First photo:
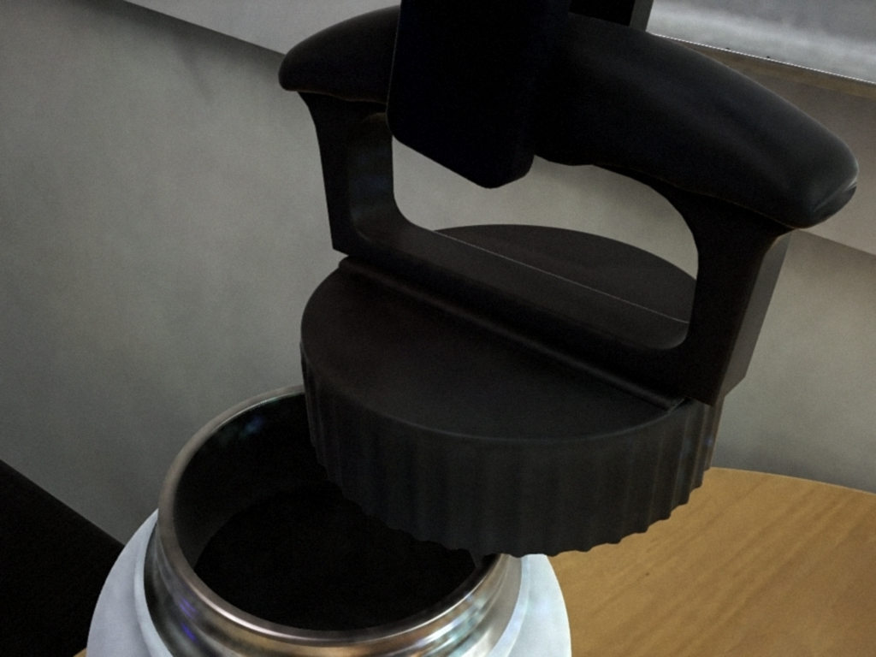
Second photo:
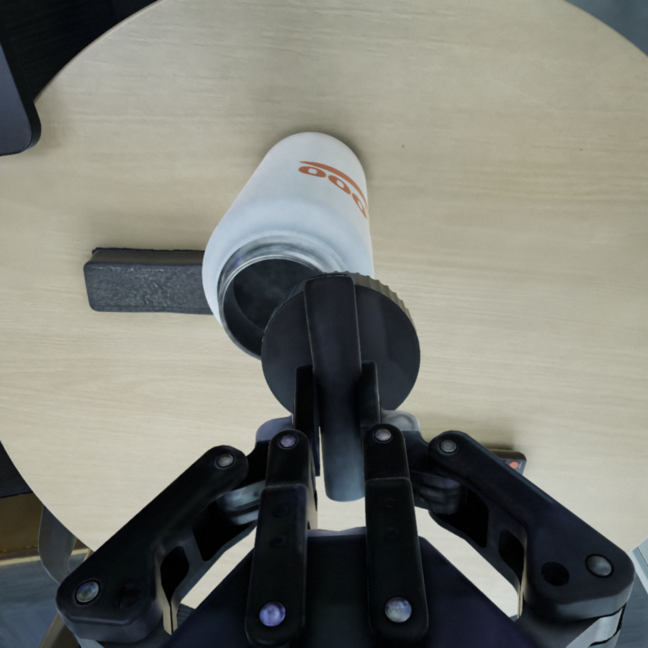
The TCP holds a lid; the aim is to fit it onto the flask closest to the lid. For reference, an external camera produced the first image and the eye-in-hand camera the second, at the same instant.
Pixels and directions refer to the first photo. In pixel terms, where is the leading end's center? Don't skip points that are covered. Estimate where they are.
(509, 413)
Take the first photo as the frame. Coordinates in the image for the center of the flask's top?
(337, 490)
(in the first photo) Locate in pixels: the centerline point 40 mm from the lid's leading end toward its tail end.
(518, 196)
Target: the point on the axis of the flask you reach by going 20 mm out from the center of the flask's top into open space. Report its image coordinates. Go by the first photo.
(339, 400)
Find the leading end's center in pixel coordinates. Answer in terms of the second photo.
(340, 342)
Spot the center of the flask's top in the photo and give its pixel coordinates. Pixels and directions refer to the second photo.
(279, 312)
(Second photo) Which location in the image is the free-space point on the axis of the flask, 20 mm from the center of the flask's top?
(274, 332)
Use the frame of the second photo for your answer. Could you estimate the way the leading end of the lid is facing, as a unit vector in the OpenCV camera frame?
[0.04, -0.34, 0.94]
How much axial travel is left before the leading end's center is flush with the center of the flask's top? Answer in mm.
9.0 mm
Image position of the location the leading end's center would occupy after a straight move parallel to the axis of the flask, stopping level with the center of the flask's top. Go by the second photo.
(341, 333)
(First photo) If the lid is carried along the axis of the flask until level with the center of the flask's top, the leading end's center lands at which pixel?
(502, 450)
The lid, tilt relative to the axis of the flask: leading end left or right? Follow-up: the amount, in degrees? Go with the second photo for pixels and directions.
Right, 1°
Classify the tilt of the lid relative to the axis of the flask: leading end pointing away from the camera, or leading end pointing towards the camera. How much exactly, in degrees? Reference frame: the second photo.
Away, 8°
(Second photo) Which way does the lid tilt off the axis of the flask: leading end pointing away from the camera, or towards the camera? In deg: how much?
Away, 8°
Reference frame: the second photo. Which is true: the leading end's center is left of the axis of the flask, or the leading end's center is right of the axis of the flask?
Right
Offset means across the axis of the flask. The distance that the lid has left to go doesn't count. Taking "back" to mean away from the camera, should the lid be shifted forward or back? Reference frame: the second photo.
forward
